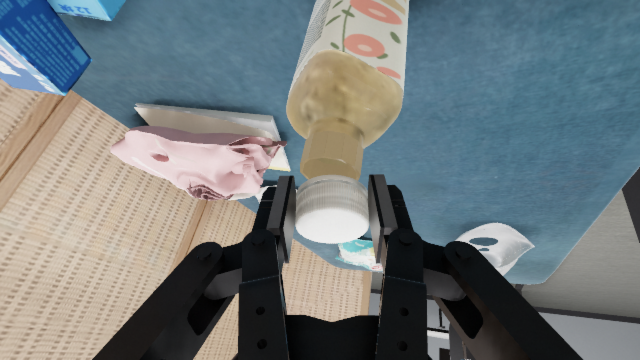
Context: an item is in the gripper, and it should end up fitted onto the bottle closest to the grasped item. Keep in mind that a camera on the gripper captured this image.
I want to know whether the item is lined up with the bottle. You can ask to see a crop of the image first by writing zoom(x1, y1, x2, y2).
zoom(280, 140, 410, 270)
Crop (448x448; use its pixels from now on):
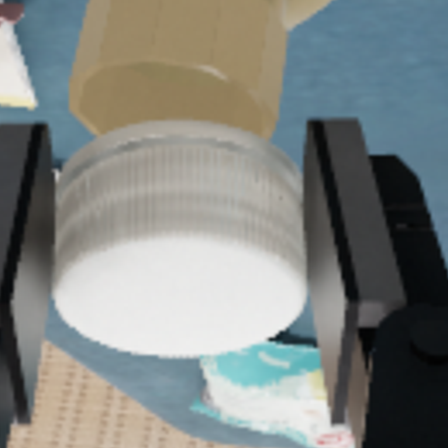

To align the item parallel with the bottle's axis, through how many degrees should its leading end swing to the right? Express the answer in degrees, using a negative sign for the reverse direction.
8.3

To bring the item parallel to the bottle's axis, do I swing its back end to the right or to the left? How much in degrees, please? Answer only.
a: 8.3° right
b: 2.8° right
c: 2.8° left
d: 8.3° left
d

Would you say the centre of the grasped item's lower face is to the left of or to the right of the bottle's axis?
Right

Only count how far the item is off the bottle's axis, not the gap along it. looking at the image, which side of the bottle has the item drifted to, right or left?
right

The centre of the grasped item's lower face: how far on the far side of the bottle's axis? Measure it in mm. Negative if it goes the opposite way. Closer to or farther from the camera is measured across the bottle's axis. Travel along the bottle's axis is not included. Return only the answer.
6.5

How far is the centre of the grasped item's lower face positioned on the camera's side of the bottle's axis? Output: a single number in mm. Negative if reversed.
-6.5

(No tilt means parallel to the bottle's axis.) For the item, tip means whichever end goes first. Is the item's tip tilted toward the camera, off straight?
No.

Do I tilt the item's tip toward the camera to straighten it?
Yes.
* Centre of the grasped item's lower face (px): (178, 195)
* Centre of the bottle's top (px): (170, 114)
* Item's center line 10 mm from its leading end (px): (179, 251)
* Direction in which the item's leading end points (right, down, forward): [0.02, -0.79, 0.61]
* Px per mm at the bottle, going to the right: 6.6

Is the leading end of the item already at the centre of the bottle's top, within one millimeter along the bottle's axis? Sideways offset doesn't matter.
No
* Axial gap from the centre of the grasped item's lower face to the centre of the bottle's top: 10.1 mm
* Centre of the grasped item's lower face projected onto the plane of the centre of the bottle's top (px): (188, 137)
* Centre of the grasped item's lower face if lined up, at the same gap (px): (159, 173)
